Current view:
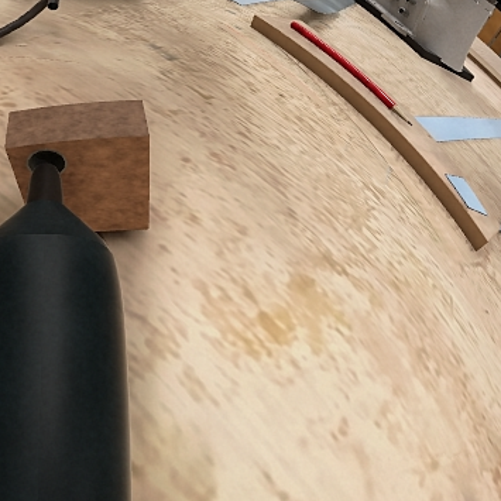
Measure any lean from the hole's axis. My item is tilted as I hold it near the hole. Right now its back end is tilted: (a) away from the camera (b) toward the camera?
b
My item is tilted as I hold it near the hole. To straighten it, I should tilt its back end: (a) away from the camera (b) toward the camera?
a
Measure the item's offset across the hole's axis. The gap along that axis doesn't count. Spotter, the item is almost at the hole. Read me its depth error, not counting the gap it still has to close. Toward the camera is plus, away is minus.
-2 mm
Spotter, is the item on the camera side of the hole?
No
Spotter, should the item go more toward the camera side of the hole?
Yes
